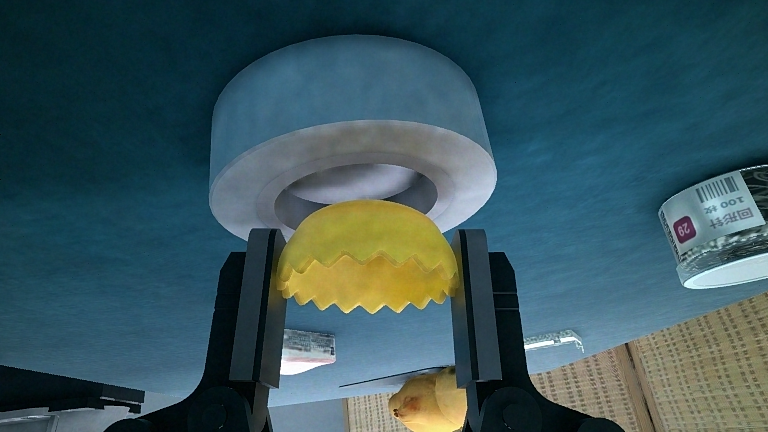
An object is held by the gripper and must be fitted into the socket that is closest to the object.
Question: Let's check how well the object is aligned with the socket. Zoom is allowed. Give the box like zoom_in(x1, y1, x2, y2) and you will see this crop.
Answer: zoom_in(190, 80, 500, 390)
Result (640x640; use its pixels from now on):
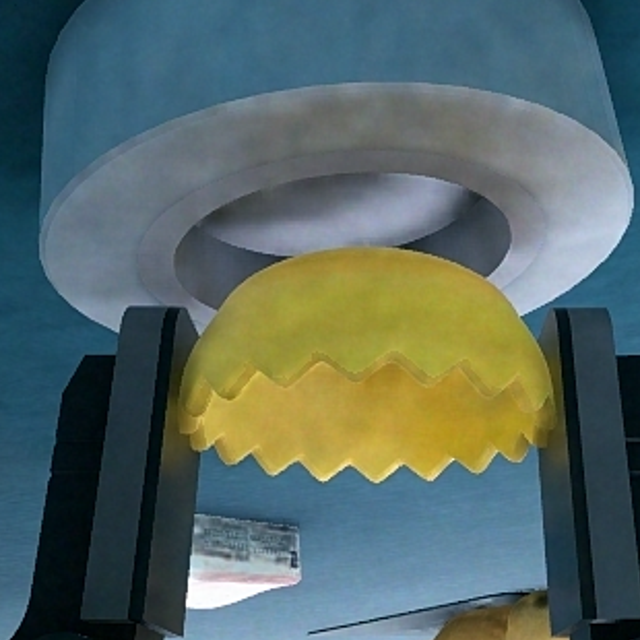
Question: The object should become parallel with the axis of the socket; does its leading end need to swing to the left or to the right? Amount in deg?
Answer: Left, 7 degrees
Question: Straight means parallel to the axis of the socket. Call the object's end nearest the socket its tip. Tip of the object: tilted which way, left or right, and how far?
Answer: 7° to the right
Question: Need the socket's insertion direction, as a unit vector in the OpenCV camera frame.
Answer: [-0.12, -0.90, 0.42]
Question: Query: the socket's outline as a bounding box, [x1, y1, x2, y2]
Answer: [173, 172, 511, 326]
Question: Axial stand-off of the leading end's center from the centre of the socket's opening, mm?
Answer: 5.9 mm
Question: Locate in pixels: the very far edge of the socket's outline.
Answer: (353, 324)
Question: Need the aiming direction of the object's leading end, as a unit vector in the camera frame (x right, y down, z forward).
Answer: [0.00, -0.91, 0.42]
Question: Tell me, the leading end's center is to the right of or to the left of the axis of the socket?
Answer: Right
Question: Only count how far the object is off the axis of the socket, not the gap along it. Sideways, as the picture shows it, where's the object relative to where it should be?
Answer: Too far right
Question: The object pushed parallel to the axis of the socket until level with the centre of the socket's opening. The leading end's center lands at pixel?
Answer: (364, 251)
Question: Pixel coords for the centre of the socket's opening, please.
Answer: (345, 261)
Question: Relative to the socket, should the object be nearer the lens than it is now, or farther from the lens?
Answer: Farther
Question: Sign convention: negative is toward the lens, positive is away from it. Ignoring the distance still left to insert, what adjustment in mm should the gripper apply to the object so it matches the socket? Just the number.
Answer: 2.5
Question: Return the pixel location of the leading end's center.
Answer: (369, 290)
